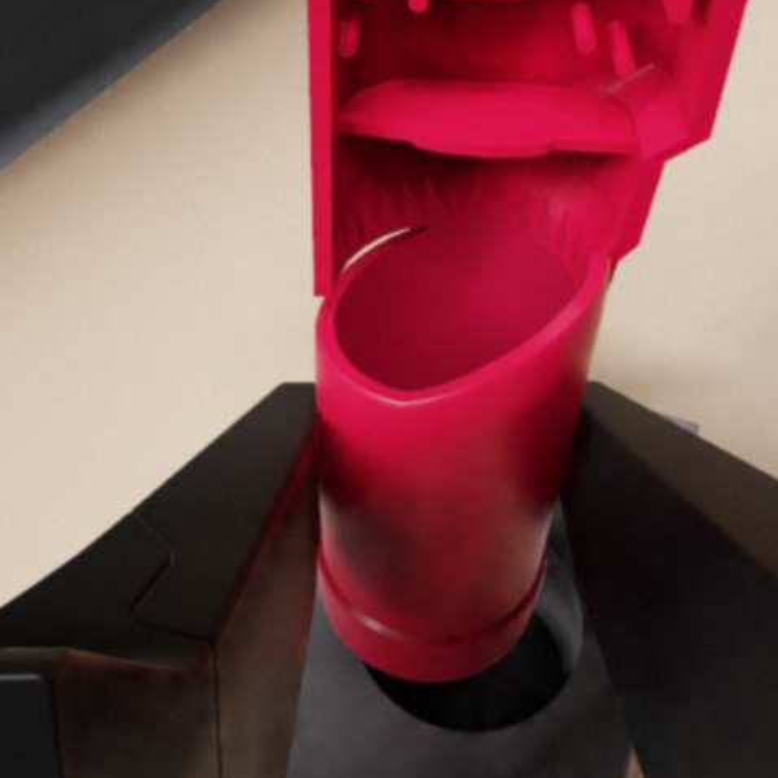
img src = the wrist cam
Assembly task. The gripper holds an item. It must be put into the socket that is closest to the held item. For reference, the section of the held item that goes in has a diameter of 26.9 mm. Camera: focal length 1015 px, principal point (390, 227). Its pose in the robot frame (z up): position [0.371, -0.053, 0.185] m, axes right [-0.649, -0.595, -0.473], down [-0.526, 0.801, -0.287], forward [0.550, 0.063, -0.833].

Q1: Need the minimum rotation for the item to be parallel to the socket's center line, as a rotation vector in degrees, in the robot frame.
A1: [-4, -1, -1]
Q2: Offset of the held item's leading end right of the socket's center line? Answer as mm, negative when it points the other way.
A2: -5
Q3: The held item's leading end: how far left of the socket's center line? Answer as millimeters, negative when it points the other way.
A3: +5
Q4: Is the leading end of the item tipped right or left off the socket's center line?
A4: left
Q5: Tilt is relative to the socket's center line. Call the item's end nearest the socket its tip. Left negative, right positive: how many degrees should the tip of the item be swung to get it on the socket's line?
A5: 2°
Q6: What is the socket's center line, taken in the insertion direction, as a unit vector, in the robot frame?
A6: [0.00, 0.62, -0.79]
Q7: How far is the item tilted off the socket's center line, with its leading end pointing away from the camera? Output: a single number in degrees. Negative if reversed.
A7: -4
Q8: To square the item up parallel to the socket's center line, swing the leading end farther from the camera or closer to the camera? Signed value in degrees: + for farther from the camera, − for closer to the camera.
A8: +4
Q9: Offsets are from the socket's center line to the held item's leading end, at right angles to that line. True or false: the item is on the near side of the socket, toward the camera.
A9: False
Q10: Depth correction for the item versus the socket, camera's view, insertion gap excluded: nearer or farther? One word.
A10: nearer
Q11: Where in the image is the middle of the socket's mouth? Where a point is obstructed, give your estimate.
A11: (467, 611)
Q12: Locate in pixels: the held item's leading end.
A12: (426, 579)
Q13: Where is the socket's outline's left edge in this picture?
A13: (353, 600)
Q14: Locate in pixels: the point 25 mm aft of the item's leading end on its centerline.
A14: (440, 454)
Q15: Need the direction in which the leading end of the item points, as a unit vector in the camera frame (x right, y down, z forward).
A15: [-0.03, 0.76, 0.65]
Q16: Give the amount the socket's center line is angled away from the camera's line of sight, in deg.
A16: 26
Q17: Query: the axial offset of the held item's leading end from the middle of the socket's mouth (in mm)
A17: 5
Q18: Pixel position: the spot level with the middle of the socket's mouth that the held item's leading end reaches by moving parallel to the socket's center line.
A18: (426, 599)
